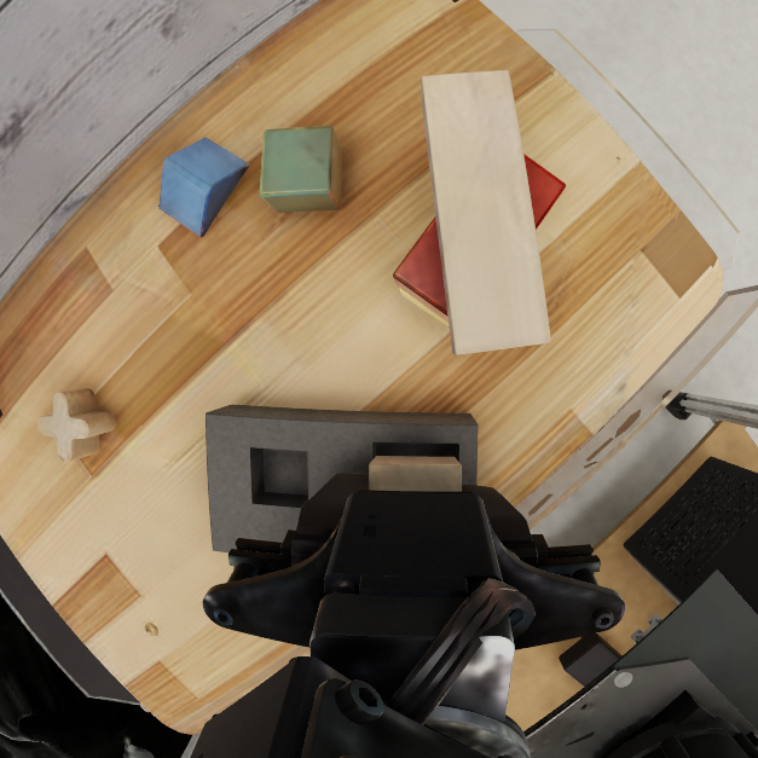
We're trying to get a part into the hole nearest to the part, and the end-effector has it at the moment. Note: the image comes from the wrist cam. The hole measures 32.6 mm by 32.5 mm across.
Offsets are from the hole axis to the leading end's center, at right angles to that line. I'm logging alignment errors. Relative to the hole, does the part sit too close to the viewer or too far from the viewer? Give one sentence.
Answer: It sits too far from the viewer.
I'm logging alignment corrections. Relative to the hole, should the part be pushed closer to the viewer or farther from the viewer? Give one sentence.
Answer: It should be pushed closer to the viewer.
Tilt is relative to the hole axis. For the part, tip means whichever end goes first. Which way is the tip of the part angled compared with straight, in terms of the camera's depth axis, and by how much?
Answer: Away from the camera, 8°
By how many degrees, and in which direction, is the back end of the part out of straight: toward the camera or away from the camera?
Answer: 8°, toward the camera
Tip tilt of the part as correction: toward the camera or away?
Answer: As correction, the tip should be tilted 8° toward the camera.
